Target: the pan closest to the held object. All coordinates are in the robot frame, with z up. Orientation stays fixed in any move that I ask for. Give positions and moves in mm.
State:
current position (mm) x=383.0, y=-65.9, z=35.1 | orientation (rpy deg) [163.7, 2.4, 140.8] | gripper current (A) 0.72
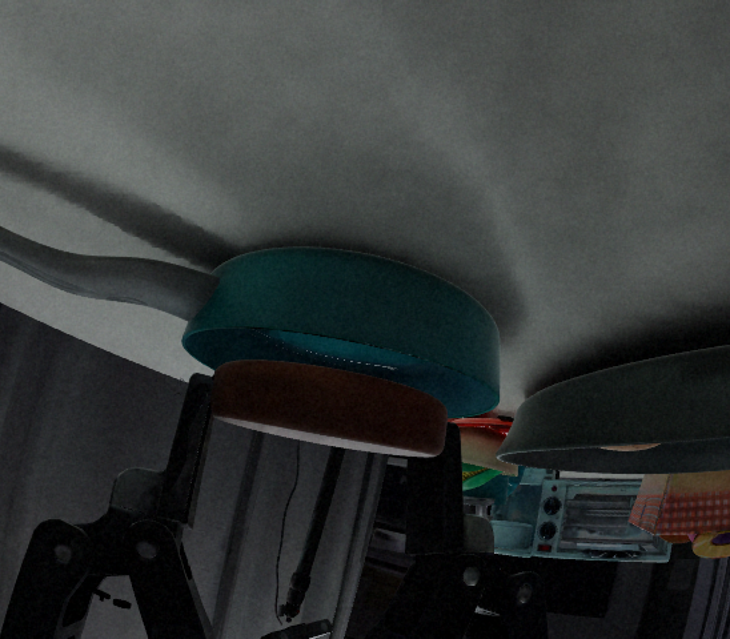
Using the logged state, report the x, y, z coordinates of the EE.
x=383.0, y=-65.9, z=35.1
